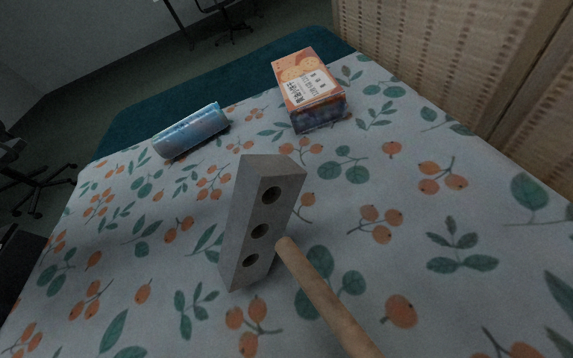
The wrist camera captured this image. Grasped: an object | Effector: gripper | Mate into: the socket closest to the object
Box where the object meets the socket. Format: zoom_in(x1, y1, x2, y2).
zoom_in(230, 210, 330, 310)
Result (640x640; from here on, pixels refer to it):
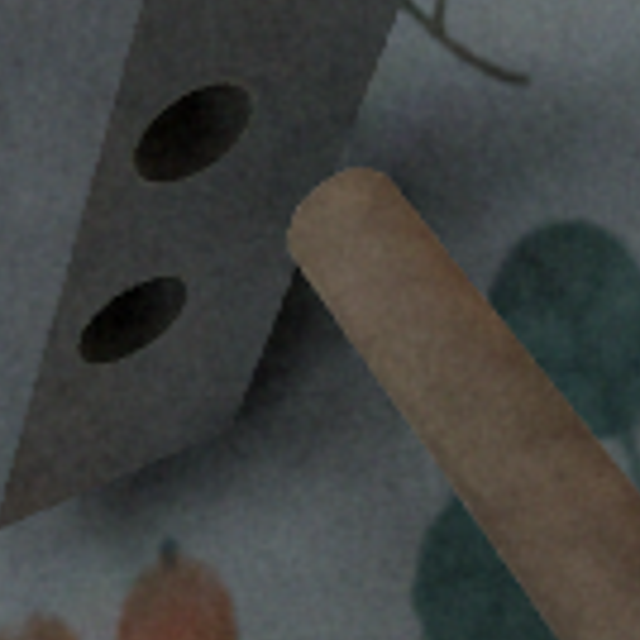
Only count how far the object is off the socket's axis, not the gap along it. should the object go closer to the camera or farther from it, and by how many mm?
closer to the camera, 9 mm
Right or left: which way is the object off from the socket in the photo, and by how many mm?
Right, 9 mm
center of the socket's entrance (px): (194, 133)
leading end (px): (325, 196)
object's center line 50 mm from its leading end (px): (569, 523)
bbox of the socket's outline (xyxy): [134, 83, 251, 182]
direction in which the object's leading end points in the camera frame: [-0.56, -0.53, 0.64]
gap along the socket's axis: 15 mm
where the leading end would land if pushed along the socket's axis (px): (269, 120)
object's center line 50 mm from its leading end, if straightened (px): (569, 527)
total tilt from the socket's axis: 1°
